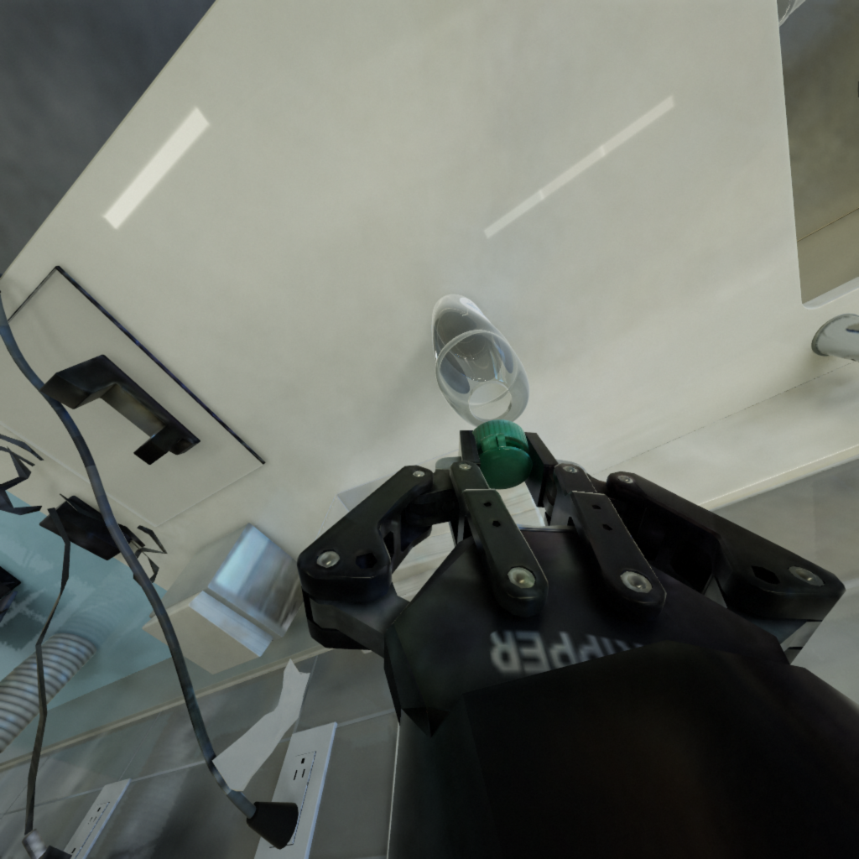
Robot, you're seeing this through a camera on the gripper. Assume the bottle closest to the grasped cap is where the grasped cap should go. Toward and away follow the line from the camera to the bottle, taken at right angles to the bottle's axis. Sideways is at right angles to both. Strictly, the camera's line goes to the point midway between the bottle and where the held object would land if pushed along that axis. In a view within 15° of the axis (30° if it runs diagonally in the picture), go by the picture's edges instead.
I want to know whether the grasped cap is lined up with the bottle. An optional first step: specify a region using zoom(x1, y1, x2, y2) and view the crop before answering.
zoom(410, 360, 580, 530)
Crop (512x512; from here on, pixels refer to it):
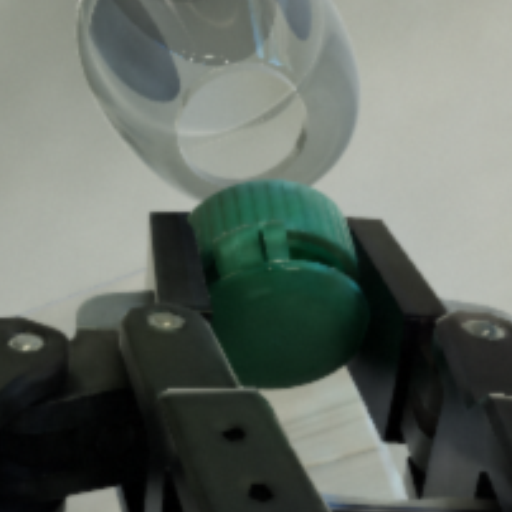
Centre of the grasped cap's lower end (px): (260, 245)
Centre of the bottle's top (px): (239, 122)
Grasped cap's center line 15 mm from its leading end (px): (273, 307)
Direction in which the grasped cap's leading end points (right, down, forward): [0.03, -0.63, 0.77]
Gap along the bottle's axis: 18.9 mm
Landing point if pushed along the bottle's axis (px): (244, 195)

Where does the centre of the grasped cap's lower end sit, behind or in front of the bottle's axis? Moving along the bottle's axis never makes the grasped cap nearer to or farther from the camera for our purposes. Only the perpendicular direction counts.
Behind

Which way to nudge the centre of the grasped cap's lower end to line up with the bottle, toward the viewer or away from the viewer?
Toward

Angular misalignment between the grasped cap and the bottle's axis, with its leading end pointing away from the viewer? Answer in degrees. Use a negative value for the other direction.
-10

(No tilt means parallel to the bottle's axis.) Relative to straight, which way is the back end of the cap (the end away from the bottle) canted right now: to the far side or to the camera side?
Far side
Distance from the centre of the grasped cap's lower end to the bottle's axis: 15.5 mm
